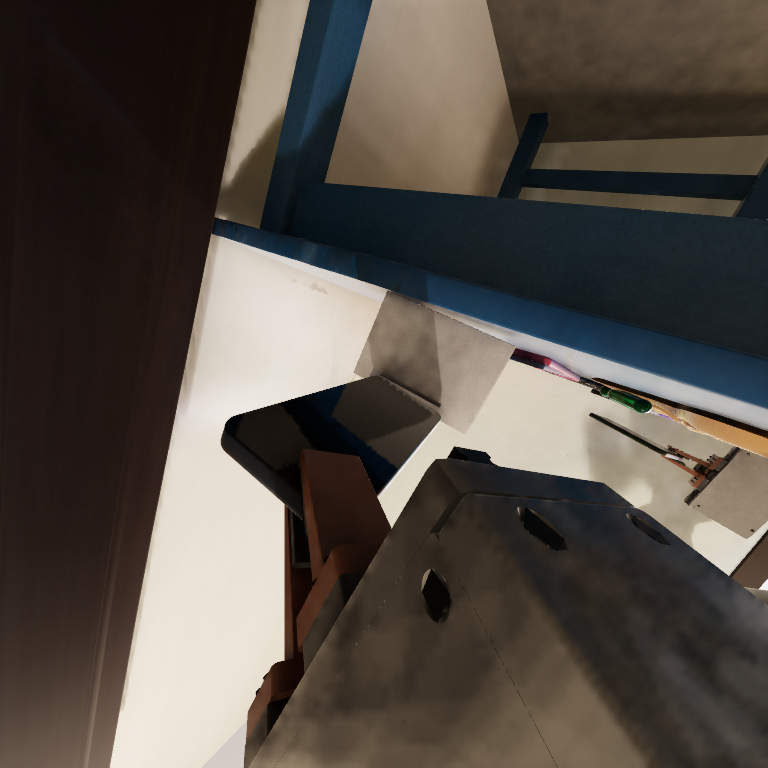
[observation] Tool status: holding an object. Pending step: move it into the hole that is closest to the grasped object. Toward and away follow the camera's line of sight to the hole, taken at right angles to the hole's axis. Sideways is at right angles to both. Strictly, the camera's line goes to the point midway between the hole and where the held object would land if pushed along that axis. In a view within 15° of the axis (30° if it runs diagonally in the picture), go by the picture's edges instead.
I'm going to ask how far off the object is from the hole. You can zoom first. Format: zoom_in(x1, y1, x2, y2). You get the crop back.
zoom_in(190, 260, 490, 560)
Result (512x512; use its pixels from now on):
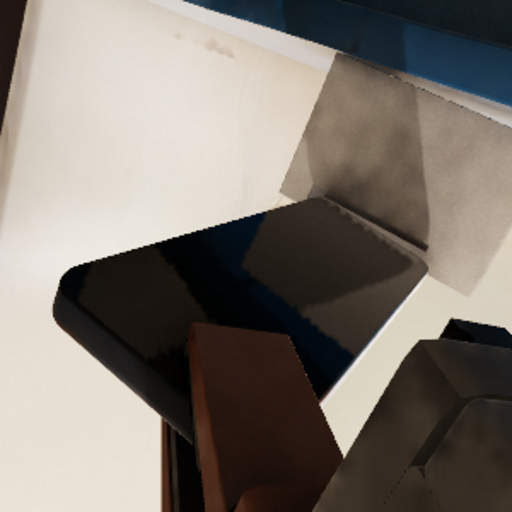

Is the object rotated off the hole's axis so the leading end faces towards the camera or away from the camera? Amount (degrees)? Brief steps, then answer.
If it were straight, the object would be seen about 19° from end-on
It's seen about 22° from end-on
Its tail end leans 22 - 19 = 3° away from the camera, so its leading end points towards the camera
So: 3 deg towards

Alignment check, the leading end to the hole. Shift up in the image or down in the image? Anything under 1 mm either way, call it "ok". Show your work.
Leading end at (370, 236), hole at (364, 222)
Gap along the axis ≈ 2.5 mm
Pushed straight in, it lands at (372, 235)
Its miss has a component of 15.5 px down in the image
Scale that way ≈ 1.8 px/mm
Offset = 15.5 / 1.8 = 8.6 mm
So: Up

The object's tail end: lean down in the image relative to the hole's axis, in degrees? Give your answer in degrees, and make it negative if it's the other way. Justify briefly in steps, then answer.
Leading end at (370, 236)
50 mm back along its center line: (335, 257)
If it were straight, that would be at (338, 253)
The difference has a component of 2.9 px down in the image
At about 2.2 px/mm, that's 2.9 / 2.2 = 1.3 mm
Its tail end leans asin(1.3 / 50) = 1° that way, so its leading end points up in the image
So: 1

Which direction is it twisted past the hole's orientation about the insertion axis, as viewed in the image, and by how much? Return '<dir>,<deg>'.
clockwise,3

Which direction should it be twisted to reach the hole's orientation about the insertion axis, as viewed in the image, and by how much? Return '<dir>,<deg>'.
counterclockwise,3

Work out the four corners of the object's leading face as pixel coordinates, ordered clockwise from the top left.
(328, 199), (424, 259), (415, 275), (321, 215)

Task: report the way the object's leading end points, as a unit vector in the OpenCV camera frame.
[0.40, -0.15, 0.90]

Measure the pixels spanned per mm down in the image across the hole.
1.8

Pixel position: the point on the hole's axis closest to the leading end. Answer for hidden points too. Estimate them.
(363, 222)
